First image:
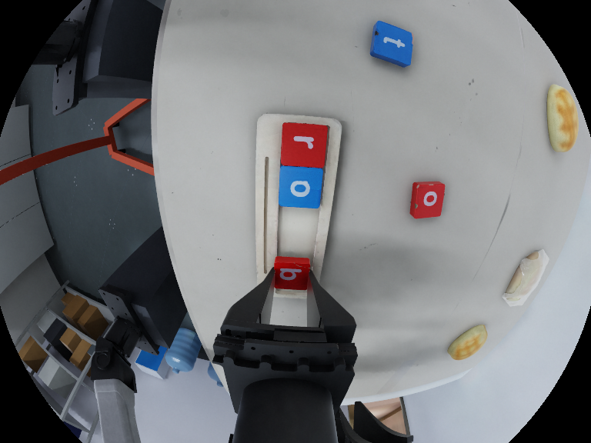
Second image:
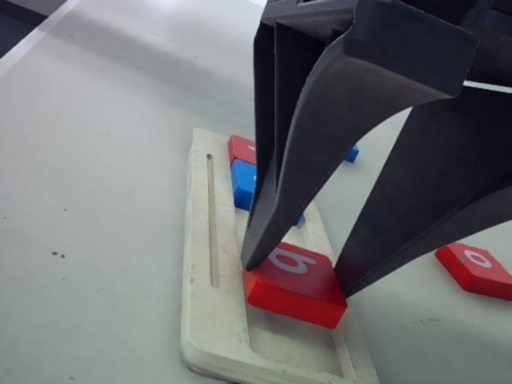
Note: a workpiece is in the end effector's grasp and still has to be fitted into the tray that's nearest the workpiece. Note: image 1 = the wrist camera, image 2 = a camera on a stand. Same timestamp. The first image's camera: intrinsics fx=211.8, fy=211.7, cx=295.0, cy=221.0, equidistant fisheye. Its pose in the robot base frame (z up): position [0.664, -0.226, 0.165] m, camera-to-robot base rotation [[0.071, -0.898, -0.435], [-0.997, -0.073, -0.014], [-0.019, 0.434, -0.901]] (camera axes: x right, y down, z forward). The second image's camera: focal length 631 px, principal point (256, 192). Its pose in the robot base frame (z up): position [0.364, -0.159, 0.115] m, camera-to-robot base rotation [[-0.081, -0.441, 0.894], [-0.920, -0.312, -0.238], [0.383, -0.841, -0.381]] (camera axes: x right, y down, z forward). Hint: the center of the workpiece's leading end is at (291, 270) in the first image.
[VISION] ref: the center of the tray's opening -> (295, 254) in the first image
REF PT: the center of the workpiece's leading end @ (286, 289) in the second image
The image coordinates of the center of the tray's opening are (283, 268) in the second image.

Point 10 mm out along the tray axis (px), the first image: (295, 261)
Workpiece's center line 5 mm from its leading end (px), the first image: (291, 274)
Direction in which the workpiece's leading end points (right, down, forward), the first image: [0.01, -0.43, 0.91]
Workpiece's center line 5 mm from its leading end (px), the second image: (292, 277)
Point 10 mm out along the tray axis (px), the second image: (294, 246)
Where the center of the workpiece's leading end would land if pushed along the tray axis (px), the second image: (283, 294)
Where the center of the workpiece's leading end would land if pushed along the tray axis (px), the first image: (291, 269)
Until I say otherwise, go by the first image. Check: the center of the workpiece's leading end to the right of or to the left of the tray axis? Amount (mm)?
2.7 mm left
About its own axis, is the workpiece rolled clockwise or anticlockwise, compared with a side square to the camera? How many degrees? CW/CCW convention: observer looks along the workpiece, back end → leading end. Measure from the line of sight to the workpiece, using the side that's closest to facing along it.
0.9 degrees clockwise
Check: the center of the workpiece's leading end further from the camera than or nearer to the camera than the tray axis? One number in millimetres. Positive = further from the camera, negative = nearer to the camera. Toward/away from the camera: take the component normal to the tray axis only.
16.9
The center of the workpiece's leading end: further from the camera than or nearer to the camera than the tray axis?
Further
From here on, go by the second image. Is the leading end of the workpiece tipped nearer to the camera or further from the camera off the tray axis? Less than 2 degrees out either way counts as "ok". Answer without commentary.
ok
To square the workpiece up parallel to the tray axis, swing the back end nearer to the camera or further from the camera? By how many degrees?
0.7 degrees nearer
